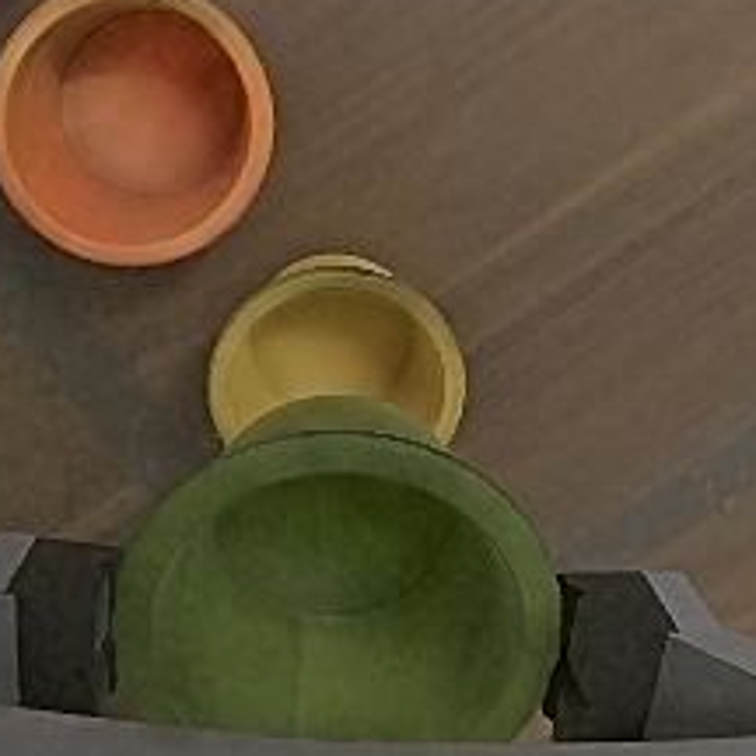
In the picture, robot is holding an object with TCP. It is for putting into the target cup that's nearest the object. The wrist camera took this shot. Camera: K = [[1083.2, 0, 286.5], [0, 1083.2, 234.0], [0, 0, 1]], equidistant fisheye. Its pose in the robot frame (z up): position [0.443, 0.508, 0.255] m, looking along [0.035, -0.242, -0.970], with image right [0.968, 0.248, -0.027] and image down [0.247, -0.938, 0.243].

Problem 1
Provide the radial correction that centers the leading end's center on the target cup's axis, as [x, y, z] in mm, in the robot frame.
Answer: [5.1, -13.9, 0.0]

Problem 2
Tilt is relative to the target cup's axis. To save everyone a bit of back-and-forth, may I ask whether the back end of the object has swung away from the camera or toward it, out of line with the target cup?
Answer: Toward

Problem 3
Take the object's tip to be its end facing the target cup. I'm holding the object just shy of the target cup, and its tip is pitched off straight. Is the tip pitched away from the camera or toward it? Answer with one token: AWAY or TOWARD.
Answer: AWAY

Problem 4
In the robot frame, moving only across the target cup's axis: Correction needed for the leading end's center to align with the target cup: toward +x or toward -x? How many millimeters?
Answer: 5.1 mm +x

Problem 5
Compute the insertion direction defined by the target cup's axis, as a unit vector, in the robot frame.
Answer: [0.00, 0.00, -1.00]

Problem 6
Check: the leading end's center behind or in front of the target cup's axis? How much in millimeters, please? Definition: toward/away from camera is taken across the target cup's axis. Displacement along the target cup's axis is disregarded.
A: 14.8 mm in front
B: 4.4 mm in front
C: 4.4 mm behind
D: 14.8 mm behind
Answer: A

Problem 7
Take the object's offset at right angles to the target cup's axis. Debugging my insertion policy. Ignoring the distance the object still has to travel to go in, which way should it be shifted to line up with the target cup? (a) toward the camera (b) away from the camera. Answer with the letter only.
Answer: b

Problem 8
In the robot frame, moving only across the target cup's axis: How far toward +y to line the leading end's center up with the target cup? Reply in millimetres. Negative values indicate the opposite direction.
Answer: -13.9

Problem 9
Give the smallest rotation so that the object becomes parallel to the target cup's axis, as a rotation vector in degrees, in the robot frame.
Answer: [5, 2, 0]

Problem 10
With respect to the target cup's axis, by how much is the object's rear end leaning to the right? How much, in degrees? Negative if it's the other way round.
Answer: -1

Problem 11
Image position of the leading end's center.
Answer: [336, 513]

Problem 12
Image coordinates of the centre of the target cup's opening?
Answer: [336, 393]

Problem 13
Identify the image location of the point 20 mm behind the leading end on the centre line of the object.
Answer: [337, 576]

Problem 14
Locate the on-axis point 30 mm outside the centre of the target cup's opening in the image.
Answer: [339, 453]

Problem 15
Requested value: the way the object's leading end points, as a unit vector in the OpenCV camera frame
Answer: [0.04, -0.15, 0.99]

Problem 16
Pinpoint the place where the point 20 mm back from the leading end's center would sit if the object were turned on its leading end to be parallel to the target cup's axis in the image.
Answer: [339, 589]

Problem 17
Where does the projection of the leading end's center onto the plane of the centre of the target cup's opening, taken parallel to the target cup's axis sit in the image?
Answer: [330, 328]
